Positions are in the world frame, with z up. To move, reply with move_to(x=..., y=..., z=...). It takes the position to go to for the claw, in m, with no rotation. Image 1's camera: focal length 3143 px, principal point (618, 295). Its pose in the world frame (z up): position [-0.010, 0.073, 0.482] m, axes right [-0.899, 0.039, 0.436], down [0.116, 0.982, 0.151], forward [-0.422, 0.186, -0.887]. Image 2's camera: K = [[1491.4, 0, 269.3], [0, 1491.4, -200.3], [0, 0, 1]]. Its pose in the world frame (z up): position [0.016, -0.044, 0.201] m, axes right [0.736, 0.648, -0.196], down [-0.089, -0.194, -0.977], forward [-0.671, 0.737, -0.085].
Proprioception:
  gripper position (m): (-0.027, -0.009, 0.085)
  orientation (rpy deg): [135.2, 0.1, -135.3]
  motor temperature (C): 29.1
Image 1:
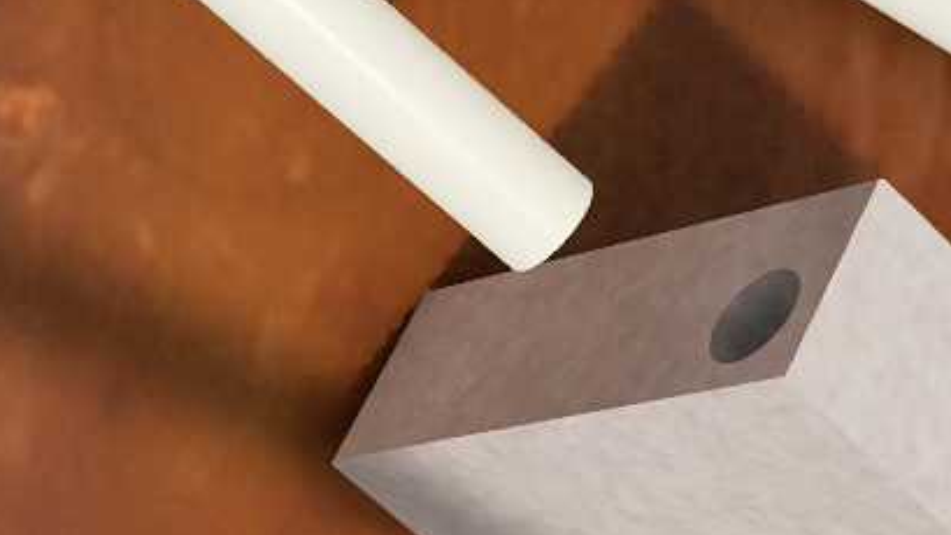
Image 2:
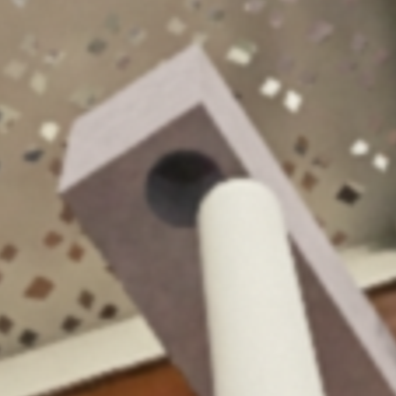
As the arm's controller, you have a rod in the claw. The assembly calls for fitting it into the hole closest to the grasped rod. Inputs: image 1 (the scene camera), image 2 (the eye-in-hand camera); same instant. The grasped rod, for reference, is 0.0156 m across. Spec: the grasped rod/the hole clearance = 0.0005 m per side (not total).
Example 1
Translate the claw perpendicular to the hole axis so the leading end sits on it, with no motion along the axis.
move_to(x=-0.035, y=-0.017, z=0.081)
